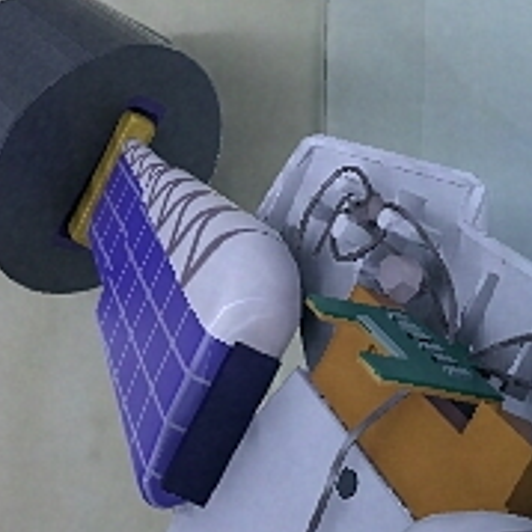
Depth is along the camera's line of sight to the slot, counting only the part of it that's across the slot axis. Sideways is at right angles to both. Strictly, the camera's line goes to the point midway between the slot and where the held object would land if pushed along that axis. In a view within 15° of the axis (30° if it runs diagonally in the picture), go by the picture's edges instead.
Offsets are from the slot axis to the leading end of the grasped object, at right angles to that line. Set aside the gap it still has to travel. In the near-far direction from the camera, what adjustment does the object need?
Move it farther from the camera.
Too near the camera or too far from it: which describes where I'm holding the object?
Too near the camera.
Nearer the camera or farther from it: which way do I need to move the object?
Farther from it.
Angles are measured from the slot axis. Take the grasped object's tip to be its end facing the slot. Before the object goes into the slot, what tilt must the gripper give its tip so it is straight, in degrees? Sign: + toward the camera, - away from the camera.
+30.2°
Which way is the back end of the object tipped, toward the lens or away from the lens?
Toward the lens
